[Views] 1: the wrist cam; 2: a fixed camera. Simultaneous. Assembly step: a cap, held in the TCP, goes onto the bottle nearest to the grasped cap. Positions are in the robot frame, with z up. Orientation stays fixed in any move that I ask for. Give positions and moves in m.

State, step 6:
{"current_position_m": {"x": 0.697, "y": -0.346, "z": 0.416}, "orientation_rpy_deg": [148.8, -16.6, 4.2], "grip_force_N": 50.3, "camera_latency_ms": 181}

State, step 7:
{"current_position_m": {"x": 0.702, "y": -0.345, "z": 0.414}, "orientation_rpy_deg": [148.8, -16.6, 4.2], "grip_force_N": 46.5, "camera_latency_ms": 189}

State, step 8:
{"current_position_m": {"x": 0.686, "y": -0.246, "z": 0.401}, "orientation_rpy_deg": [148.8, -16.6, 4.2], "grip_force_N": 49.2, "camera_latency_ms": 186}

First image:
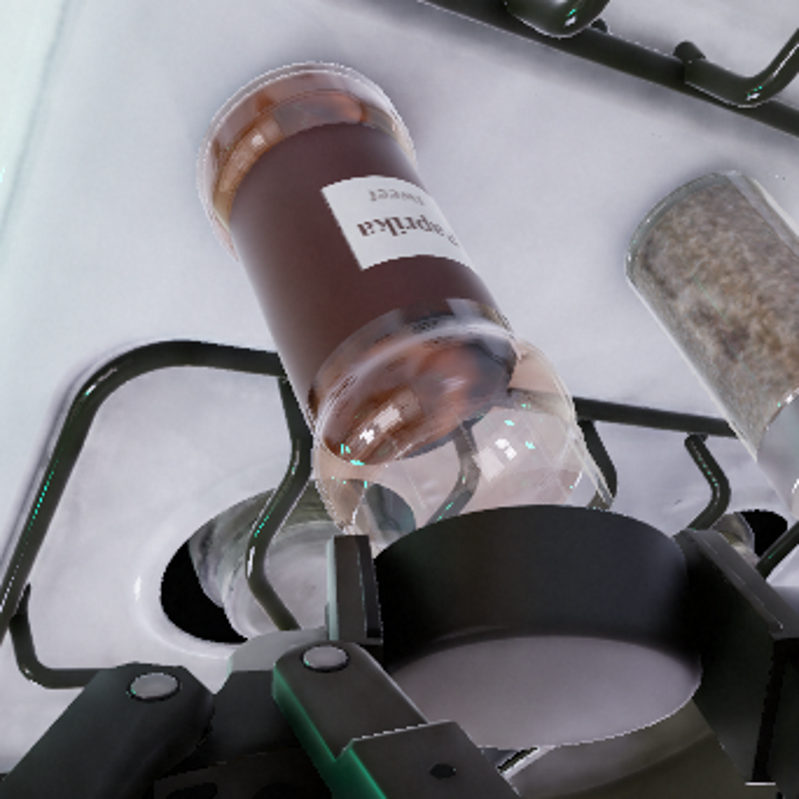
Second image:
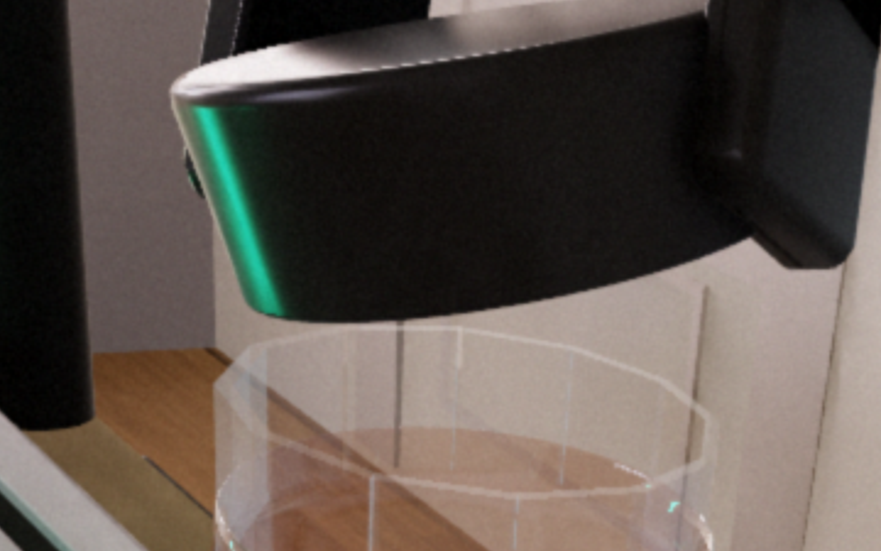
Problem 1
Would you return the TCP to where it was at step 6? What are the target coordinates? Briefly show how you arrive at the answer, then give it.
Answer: Now at {"x": 0.686, "y": -0.246, "z": 0.401}
Move by {"x": 0.011, "y": -0.100, "z": 0.015}
x: 0.686 + 0.011 = 0.697
y: -0.246 - 0.100 = -0.346
z: 0.401 + 0.015 = 0.416
Answer: {"x": 0.697, "y": -0.346, "z": 0.416}
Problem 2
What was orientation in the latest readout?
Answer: [148.8, -16.6, 4.2]
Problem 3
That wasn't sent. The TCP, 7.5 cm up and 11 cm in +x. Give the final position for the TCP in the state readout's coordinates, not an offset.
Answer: {"x": 0.796, "y": -0.246, "z": 0.476}
